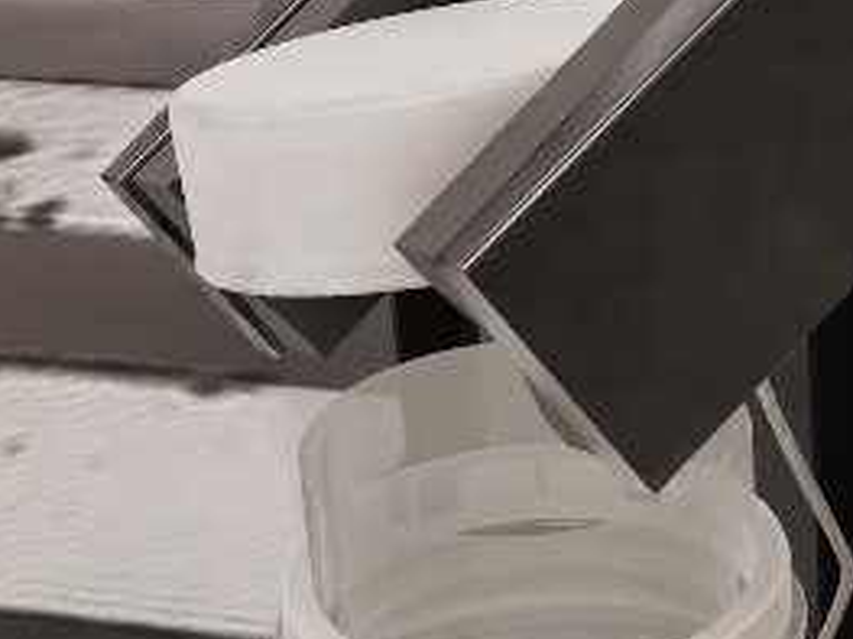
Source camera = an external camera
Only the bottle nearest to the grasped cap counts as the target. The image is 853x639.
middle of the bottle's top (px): (525, 434)
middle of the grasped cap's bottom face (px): (473, 213)
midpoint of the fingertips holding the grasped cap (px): (341, 322)
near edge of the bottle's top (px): (535, 547)
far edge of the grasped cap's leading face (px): (476, 159)
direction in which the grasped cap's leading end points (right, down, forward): [0.16, 0.95, 0.27]
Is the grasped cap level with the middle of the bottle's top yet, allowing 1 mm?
no
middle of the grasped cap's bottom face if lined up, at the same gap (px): (508, 203)
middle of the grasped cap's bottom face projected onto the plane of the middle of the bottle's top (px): (492, 446)
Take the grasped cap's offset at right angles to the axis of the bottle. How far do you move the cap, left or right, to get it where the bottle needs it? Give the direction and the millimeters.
2.5 mm right
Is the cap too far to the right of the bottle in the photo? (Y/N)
N
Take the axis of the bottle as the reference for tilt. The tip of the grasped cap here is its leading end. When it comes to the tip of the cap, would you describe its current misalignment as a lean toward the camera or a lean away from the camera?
Toward
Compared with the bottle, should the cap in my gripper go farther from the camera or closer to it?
It should go farther from the camera.
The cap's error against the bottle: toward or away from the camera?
Toward
